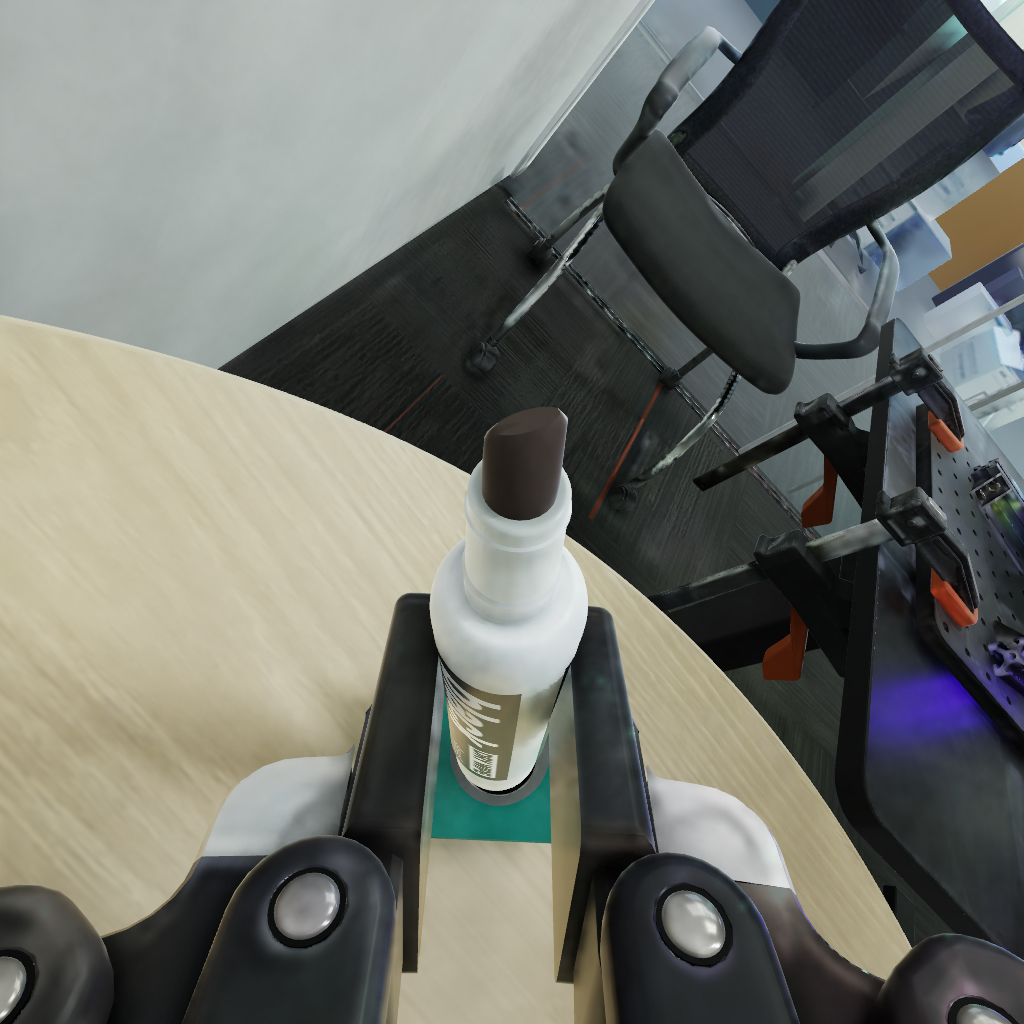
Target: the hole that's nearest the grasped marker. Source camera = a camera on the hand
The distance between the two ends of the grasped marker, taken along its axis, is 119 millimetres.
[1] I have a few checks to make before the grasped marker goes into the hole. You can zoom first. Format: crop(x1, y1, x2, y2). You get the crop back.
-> crop(400, 670, 580, 850)
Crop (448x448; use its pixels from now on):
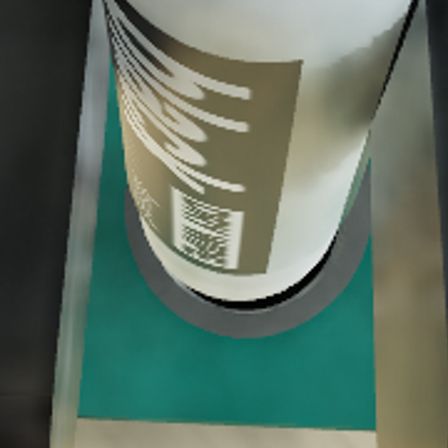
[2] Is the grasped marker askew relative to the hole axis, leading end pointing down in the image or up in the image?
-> down
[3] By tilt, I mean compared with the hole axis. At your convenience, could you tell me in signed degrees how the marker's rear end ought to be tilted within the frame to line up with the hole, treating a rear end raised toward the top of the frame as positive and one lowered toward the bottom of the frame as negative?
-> -6.8°
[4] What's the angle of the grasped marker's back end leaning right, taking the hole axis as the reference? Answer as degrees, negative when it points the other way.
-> 1.0
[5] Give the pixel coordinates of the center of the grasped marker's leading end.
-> (240, 191)
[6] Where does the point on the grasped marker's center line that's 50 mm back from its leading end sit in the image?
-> (255, 50)
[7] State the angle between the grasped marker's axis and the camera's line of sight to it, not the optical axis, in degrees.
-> 9.8°
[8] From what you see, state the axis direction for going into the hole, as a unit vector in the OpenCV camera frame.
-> [-0.02, 0.39, 0.92]
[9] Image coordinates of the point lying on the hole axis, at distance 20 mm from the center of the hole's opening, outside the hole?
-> (250, 191)
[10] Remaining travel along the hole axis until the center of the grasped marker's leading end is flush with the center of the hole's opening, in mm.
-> Unclear from nearly end-on: about 6 to 24 mm. A look from the side would help.
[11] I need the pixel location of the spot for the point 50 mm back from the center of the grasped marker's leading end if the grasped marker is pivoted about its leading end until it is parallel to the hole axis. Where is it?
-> (241, 148)
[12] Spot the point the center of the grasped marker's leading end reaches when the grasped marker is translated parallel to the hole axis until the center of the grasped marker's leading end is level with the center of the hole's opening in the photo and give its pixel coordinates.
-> (240, 200)
